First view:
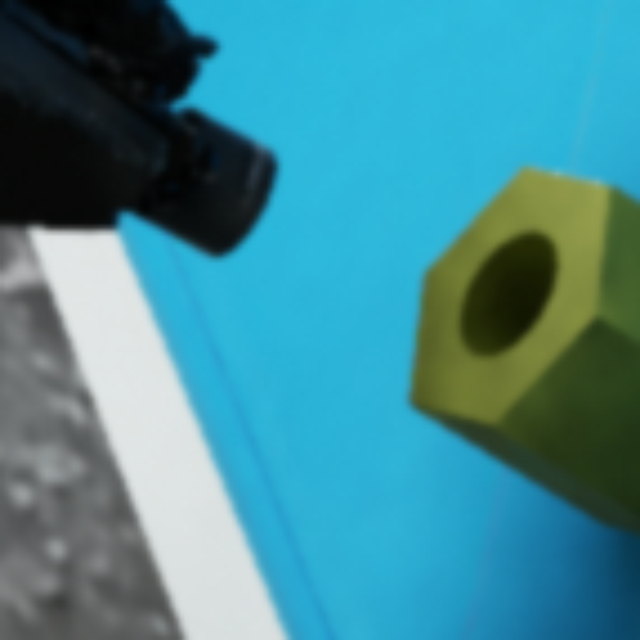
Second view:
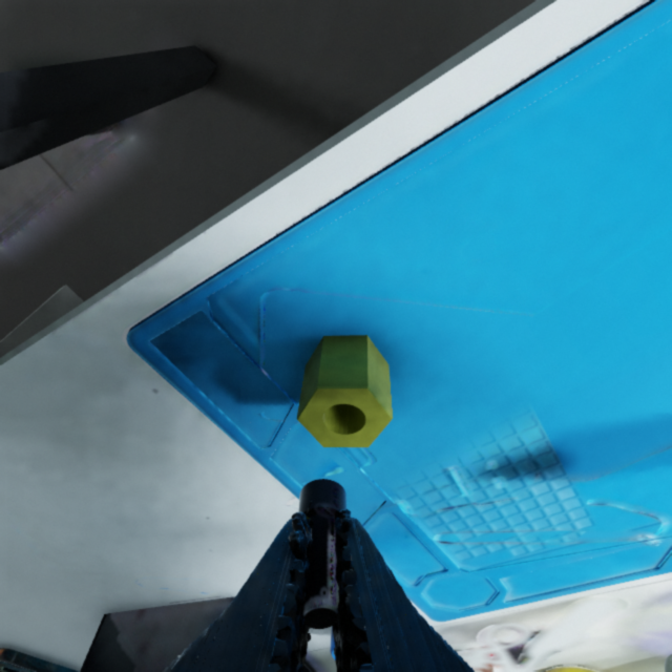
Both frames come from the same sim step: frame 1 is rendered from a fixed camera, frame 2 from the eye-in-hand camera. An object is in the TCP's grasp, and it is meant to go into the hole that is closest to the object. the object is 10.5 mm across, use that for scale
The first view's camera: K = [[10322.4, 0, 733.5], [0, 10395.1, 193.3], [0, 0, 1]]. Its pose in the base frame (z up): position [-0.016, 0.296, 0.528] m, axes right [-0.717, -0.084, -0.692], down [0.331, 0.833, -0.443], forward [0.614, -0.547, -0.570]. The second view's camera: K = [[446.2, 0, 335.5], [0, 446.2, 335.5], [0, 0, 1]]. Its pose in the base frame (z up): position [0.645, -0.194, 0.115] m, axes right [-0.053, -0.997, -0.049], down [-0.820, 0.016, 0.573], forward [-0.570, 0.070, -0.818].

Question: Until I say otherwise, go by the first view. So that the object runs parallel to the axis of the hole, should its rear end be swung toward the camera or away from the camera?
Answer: Toward

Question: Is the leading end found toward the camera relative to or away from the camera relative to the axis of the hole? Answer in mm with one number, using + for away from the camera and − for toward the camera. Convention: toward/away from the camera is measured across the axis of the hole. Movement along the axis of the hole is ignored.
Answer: 0.7

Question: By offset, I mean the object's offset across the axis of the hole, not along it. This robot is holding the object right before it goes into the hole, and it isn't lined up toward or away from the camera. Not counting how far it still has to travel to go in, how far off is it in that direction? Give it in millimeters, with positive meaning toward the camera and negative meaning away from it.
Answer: -0.7 mm

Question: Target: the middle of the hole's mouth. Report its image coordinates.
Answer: [508, 294]

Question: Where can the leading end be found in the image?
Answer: [241, 203]

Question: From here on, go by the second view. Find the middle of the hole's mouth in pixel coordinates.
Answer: [344, 419]

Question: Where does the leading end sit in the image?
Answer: [323, 496]

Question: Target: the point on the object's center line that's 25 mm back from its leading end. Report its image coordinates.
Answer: [321, 602]

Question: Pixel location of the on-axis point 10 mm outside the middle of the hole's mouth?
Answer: [343, 447]

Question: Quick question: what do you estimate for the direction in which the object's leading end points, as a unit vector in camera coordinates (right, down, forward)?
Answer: [-0.02, -0.42, 0.91]

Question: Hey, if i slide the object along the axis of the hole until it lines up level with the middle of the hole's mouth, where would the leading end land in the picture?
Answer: [330, 409]

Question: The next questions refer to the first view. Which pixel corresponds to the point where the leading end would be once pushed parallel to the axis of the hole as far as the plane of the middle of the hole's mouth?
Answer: [471, 345]

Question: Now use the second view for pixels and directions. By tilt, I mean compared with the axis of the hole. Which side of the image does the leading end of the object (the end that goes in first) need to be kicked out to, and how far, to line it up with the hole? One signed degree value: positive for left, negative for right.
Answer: -3°
